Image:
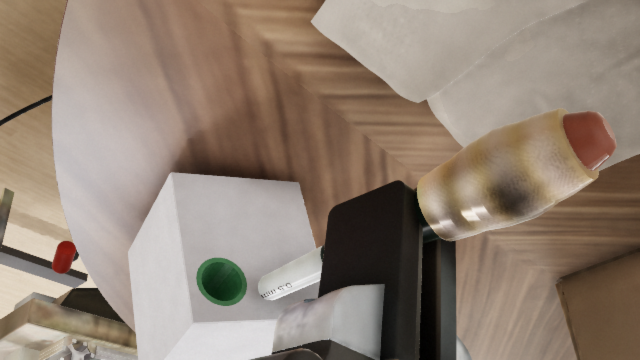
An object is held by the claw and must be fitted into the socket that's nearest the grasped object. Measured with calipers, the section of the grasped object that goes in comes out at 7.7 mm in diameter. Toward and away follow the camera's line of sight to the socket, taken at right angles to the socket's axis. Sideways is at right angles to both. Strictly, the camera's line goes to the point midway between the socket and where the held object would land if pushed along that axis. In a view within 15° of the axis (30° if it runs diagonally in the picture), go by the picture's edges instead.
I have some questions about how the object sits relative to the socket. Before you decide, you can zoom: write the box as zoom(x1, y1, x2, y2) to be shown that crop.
zoom(170, 140, 390, 360)
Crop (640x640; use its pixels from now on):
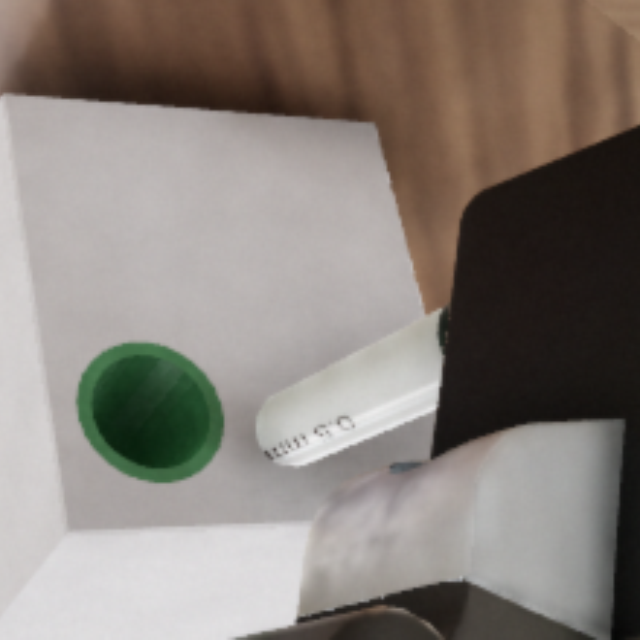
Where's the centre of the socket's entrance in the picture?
(151, 410)
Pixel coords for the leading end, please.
(274, 436)
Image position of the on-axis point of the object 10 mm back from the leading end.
(354, 399)
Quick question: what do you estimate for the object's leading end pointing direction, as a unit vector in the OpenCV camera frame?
[-0.71, 0.41, 0.57]
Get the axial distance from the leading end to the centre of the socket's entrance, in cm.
0.17 cm
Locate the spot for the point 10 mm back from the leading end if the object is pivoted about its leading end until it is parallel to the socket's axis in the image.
(322, 383)
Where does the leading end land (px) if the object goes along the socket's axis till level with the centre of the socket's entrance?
(266, 445)
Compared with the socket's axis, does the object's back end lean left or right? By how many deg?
Right, 16.8°
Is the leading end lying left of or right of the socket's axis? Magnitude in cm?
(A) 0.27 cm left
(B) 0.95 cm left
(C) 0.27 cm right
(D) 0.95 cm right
D
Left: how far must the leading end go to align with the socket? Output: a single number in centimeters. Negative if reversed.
0.95
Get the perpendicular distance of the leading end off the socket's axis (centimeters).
1.07 cm
